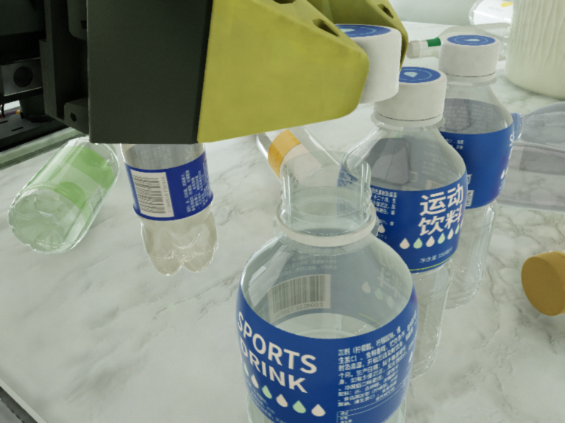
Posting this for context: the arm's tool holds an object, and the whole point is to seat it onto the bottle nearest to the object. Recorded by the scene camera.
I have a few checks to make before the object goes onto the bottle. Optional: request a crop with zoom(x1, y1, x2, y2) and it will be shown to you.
zoom(180, 0, 460, 280)
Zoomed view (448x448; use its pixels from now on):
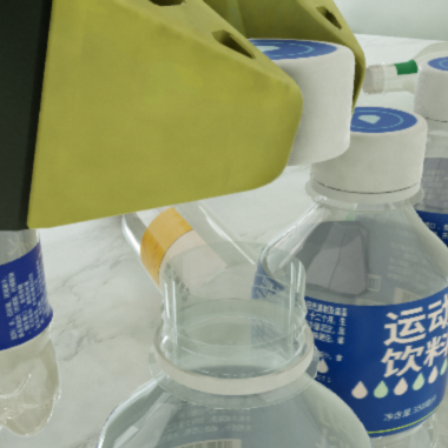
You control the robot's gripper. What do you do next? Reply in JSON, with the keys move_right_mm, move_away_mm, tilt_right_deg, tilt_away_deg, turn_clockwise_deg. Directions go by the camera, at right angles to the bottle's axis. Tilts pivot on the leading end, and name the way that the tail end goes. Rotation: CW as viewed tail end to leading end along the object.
{"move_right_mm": -3.9, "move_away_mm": -3.4, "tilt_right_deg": -1, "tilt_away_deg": -4, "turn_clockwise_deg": 0}
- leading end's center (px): x=256, y=143
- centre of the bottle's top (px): x=232, y=271
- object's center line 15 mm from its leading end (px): x=259, y=50
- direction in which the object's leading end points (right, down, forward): [0.02, 0.88, 0.47]
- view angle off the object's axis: 76°
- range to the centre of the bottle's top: 14.2 cm
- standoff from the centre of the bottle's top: 22.7 mm
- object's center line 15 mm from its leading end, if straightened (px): x=258, y=51
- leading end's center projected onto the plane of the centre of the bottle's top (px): x=254, y=262
